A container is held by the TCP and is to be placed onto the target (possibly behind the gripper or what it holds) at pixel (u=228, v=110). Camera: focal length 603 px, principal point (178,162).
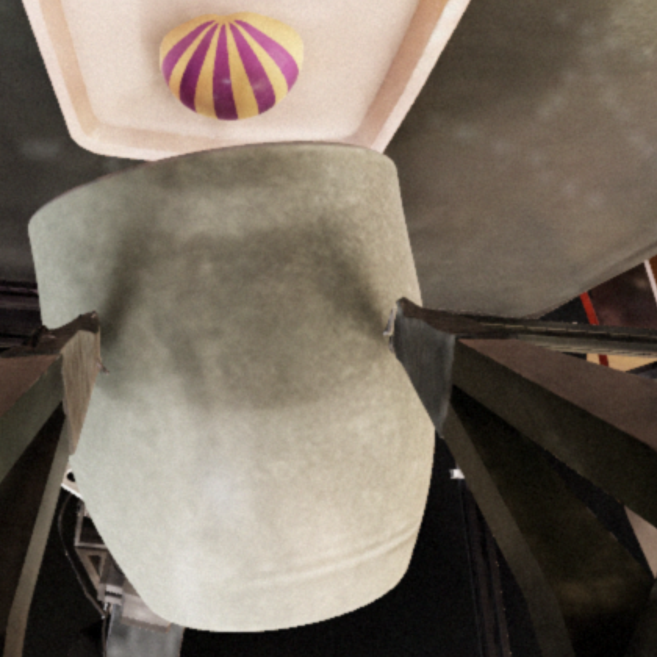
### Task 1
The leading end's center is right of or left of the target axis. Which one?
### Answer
left
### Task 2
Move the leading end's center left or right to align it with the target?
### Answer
right
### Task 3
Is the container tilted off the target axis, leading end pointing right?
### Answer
no
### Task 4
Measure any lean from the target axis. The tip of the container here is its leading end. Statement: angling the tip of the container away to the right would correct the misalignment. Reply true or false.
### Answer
true
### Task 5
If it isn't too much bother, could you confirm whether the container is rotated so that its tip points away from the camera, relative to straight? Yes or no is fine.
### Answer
No
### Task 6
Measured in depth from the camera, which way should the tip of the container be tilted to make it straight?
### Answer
Away from the camera
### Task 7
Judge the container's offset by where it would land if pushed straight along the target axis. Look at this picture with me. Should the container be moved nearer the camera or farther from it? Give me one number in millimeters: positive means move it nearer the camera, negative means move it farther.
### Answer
+2.9 mm
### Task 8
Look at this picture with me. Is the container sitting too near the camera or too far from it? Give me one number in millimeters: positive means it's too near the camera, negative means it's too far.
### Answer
-2.9 mm
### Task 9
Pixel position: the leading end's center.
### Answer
(212,205)
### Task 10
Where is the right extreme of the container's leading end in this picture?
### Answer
(389,178)
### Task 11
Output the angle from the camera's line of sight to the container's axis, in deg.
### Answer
76 degrees
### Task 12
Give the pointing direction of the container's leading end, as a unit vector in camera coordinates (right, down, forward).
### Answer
[-0.14, -0.94, 0.32]
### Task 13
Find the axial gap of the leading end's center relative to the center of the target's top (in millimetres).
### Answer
38.7 mm
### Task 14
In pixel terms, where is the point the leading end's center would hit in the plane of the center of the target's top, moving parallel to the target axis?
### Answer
(218,114)
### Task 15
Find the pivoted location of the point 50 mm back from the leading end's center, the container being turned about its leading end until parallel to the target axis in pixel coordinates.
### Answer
(203,351)
